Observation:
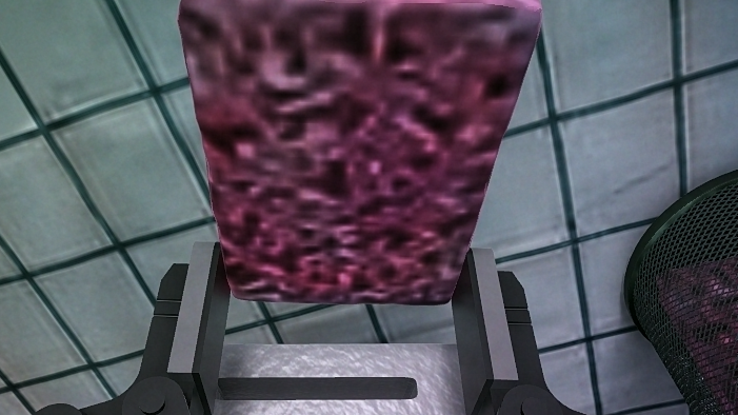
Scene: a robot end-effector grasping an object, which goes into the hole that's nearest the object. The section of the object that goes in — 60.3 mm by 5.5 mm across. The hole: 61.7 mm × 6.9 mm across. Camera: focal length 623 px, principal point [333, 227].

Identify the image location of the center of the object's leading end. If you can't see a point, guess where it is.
[342, 298]
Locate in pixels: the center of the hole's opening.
[315, 388]
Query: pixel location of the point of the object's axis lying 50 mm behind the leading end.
[349, 168]
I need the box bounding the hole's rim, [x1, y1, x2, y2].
[211, 376, 418, 400]
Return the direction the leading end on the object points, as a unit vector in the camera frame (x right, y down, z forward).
[-0.02, 0.64, 0.77]
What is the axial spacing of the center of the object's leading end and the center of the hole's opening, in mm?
29.5 mm
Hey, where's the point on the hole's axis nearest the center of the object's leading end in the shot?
[312, 358]
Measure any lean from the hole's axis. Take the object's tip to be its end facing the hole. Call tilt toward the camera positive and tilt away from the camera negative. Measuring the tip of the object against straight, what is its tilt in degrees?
+10°
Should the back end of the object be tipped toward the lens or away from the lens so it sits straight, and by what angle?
Toward the lens, 10°
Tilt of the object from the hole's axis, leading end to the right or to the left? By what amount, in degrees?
Left, 1°
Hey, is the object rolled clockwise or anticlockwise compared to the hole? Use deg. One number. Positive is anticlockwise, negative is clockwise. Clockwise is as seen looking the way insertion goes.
-1
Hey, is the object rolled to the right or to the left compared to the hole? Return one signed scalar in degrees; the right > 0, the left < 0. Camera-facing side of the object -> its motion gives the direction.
-1
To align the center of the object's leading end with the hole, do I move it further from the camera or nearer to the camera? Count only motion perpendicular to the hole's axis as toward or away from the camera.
Nearer
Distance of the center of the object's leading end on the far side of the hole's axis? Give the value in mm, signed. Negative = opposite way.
16.5
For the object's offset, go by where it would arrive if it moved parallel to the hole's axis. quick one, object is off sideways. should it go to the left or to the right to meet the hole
to the left
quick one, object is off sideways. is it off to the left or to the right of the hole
to the right
